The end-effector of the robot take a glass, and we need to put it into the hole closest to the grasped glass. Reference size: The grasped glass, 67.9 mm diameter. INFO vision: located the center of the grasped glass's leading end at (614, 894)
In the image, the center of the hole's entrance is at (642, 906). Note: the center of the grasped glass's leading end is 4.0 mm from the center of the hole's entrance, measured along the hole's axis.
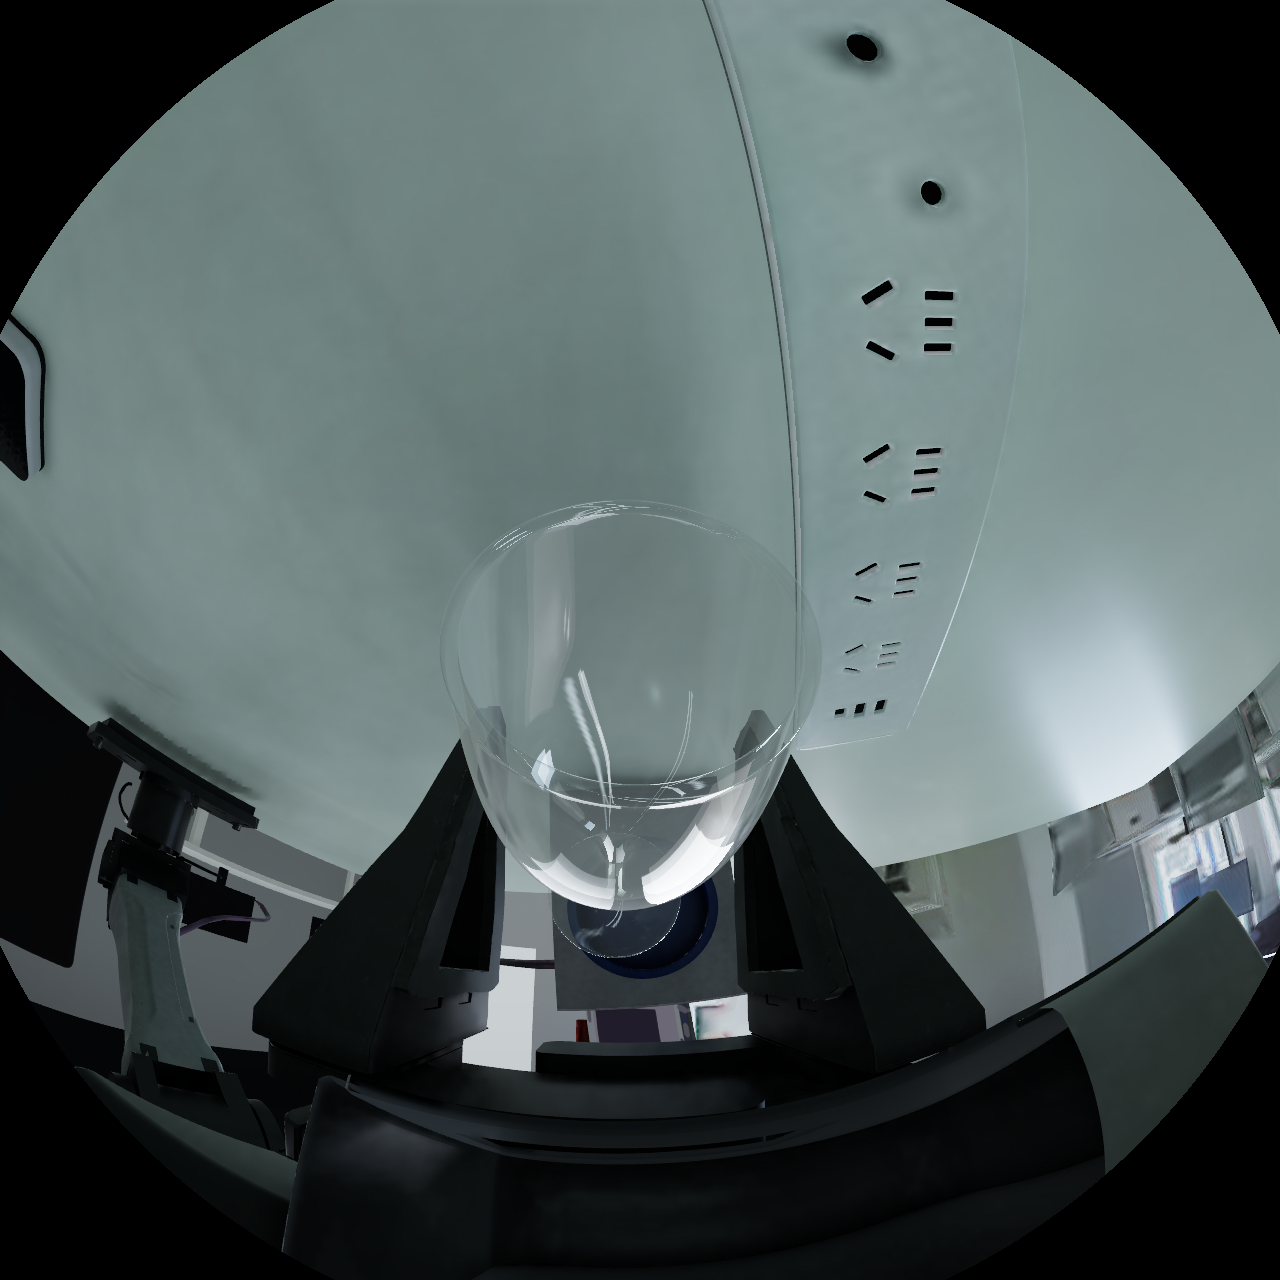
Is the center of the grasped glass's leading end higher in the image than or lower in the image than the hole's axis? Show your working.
Leading end at (614, 894), hole at (642, 906)
Gap along the axis ≈ 4.0 mm
Pushed straight in, it lands at (615, 895)
Its miss has a component of 10.6 px toward the top of the picture
Scale that way ≈ 1.83 px/mm
Offset = 10.6 / 1.83 = 5.8 mm
So: Higher
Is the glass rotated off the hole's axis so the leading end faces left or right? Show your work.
Leading end at (614, 894)
50 mm back along its center line: (616, 876)
If it were straight, that would be at (603, 878)
The difference has a component of 12.1 px right
At about 2.37 px/mm, that's 12.1 / 2.37 = 5.1 mm
Its tail end leans asin(5.1 / 50) = 6° that way, so its leading end points left
So: Left
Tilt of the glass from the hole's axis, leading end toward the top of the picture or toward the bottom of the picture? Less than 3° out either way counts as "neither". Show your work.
Leading end at (614, 894)
50 mm back along its center line: (616, 876)
If it were straight, that would be at (603, 878)
The difference has a component of 1.9 px toward the top of the picture
At about 2.26 px/mm, that's 1.9 / 2.26 = 0.8 mm
Its tail end leans asin(0.8 / 50) = 1° that way, so its leading end points toward the bottom of the picture
So: neither
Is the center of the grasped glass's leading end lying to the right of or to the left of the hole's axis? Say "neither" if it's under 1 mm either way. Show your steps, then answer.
Leading end at (614, 894), hole at (642, 906)
Gap along the axis ≈ 4.0 mm
Pushed straight in, it lands at (615, 895)
Its miss has a component of 26.9 px left
Scale that way ≈ 1.93 px/mm
Offset = 26.9 / 1.93 = 13.9 mm
So: Left
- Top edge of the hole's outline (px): (642, 844)
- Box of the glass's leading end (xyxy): [548, 833, 680, 958]
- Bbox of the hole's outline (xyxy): [576, 845, 708, 969]
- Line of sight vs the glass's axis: 9°
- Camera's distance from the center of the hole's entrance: 26.5 cm
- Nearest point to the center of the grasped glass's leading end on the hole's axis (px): (641, 905)
